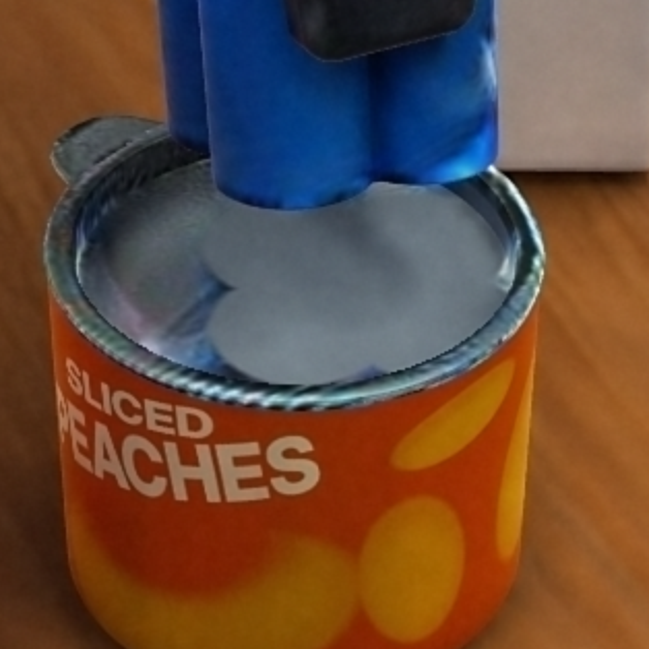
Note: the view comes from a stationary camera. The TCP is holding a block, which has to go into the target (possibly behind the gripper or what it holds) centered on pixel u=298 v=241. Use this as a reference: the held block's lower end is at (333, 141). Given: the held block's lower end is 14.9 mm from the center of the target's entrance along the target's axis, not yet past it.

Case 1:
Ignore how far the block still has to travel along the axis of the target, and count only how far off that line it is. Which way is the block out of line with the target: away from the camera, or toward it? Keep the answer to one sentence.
It is out of line away from the camera.
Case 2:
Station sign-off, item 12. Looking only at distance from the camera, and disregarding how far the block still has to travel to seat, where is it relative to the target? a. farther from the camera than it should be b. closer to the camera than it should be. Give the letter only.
a
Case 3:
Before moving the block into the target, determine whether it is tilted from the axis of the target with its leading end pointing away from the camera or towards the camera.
Towards
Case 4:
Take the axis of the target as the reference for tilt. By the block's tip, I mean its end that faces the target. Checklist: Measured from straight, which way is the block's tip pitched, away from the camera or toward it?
The tip is pitched 11.2° toward the camera.
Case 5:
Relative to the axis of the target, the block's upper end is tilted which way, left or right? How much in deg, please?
3.5 deg left
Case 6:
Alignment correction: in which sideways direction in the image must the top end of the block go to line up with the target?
Right
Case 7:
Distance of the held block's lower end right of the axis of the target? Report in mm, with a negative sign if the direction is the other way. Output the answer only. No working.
4.3
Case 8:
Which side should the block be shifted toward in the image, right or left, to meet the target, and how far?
Left, 4.3 mm
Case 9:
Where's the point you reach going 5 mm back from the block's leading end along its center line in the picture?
(331, 104)
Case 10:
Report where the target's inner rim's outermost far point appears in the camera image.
(300, 115)
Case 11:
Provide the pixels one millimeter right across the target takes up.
7.7
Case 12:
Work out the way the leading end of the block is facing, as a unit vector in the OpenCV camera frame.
[-0.03, 0.86, 0.51]
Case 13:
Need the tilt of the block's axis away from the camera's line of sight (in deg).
66.2
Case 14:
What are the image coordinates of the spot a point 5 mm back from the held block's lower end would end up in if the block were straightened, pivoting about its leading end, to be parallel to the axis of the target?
(333, 108)
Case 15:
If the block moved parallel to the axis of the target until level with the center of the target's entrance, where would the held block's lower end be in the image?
(331, 234)
